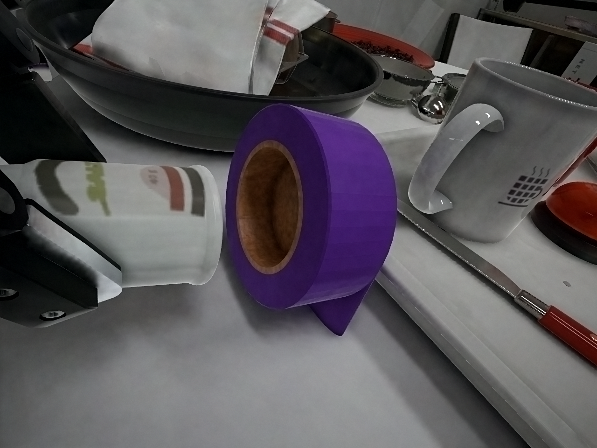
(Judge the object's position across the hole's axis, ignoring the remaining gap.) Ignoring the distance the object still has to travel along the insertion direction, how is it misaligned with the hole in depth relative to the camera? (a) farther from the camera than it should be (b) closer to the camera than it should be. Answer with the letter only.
a
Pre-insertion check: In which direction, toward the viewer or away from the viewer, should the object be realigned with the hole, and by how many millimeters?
Toward the viewer, 7.4 mm
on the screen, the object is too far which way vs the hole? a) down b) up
a
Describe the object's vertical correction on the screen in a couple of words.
Move it up
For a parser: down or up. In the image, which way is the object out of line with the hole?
down
